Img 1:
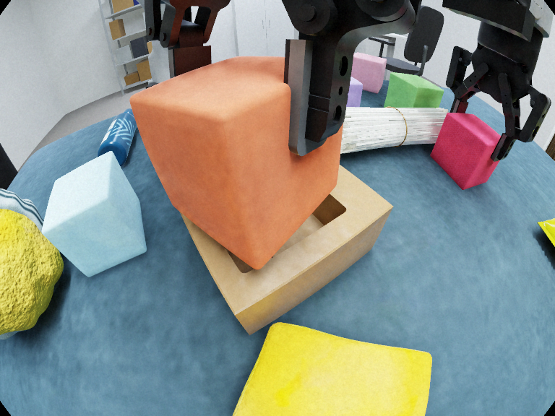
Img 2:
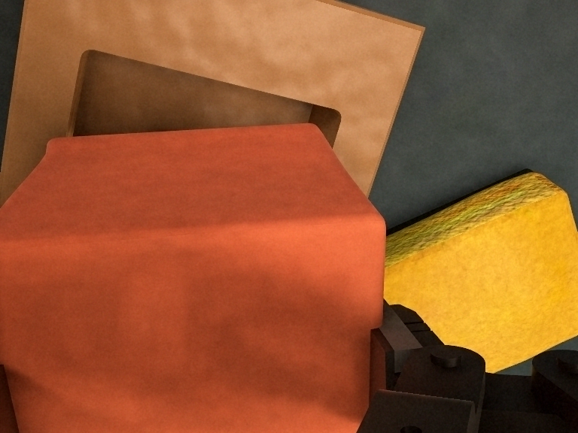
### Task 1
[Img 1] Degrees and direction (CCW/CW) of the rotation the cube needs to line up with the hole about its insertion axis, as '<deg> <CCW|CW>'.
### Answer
17.3 CW

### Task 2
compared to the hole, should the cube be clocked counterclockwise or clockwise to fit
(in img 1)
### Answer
clockwise

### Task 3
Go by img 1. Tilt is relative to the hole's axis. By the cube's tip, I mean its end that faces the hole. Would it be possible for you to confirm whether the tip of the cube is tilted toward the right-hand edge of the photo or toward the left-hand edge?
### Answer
It is tilted toward the right-hand edge.

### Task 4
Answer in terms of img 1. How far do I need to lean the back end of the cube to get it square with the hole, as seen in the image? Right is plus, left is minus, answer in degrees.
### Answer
1.6°

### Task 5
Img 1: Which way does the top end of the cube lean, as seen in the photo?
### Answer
Left

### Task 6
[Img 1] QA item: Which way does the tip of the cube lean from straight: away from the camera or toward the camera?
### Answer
The tip leans 2.9° toward the camera.

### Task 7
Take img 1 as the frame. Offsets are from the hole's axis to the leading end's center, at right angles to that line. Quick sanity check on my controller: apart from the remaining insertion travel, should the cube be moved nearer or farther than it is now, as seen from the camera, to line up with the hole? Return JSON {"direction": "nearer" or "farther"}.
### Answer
{"direction": "farther"}

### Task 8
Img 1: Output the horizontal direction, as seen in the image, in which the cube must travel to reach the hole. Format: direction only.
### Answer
right
